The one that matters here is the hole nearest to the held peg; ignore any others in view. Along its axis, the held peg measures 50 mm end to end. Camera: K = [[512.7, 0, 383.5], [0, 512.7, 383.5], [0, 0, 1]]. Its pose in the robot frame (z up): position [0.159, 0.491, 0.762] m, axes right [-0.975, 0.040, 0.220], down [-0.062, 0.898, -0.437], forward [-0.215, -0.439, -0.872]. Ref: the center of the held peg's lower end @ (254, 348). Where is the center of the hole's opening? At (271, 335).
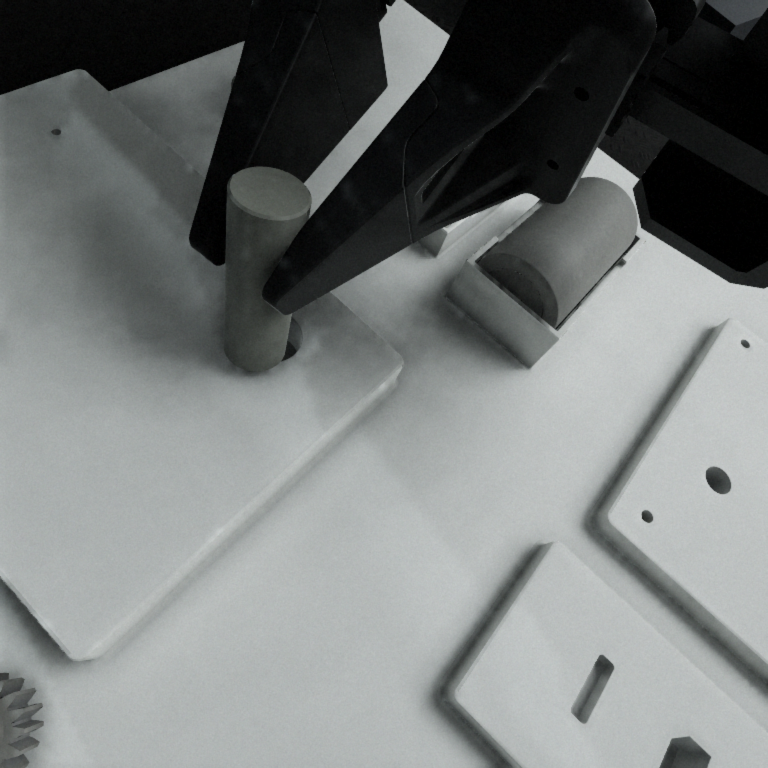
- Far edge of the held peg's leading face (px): (255, 325)
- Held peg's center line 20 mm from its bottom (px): (260, 296)
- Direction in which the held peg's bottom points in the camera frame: [-0.26, 0.56, 0.79]
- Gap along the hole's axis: 2.9 mm
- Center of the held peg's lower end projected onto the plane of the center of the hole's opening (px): (254, 353)
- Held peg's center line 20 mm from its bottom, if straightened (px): (254, 305)

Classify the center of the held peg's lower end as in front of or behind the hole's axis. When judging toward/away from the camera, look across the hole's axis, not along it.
In front

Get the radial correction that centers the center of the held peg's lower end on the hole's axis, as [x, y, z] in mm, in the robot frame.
[-4.2, -6.1, 0.0]

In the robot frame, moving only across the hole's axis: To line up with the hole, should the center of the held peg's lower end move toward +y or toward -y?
-y

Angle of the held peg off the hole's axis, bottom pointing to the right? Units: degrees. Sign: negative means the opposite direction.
-3

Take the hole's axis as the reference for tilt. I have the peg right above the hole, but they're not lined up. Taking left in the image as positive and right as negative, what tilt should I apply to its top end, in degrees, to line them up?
3°

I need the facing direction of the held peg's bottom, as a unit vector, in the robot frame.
[0.05, 0.15, -0.99]

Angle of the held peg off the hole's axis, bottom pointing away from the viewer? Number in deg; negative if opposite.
-8

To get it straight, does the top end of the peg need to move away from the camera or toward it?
Toward

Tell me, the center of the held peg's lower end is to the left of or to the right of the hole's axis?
Left
